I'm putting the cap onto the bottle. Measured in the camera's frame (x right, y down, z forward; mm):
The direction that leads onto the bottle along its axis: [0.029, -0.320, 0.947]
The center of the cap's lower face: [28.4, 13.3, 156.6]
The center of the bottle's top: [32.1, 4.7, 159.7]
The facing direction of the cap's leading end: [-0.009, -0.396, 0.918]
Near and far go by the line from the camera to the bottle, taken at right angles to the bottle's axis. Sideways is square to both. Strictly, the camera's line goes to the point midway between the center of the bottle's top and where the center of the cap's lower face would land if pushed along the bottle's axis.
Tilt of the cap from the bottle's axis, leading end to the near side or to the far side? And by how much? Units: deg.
5° to the near side
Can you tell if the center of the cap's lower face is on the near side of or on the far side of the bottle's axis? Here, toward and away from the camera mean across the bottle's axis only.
far side
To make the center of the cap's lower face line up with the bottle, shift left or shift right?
right
